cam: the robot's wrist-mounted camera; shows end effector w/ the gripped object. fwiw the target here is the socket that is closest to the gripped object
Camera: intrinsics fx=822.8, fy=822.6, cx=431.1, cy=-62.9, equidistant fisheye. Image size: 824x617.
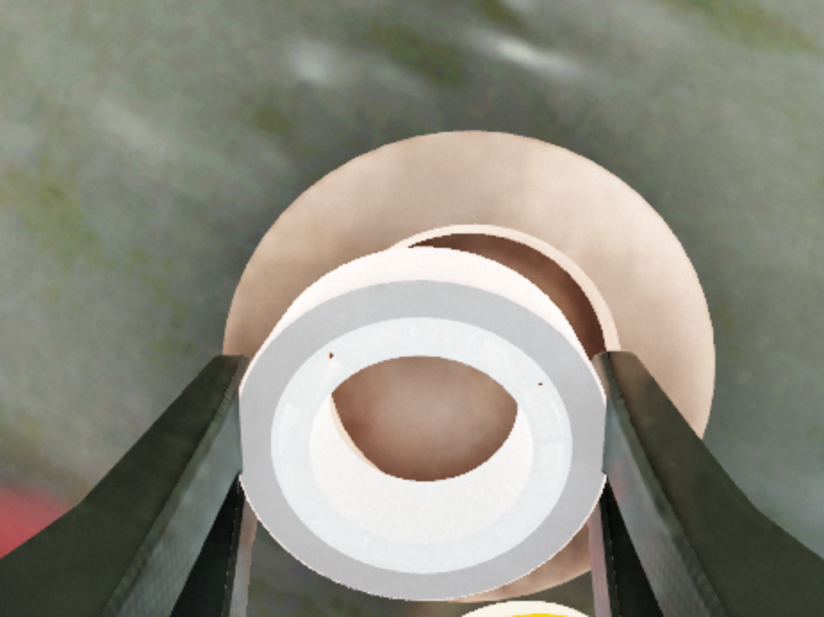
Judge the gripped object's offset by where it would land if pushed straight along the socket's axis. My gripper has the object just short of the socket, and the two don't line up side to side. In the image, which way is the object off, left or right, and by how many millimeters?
Left, 7 mm
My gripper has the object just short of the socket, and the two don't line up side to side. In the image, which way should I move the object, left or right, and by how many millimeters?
Right, 7 mm
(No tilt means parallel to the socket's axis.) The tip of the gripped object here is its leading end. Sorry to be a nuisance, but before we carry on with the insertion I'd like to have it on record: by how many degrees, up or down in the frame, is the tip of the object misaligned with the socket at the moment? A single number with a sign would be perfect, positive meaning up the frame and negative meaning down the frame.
+18°
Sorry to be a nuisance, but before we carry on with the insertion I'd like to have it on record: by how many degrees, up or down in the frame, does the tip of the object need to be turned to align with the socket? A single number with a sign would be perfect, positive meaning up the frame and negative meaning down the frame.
-18°
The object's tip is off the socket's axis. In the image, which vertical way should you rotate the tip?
Down
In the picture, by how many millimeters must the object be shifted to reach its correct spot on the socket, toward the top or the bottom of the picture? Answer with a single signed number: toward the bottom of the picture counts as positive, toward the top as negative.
-4 mm
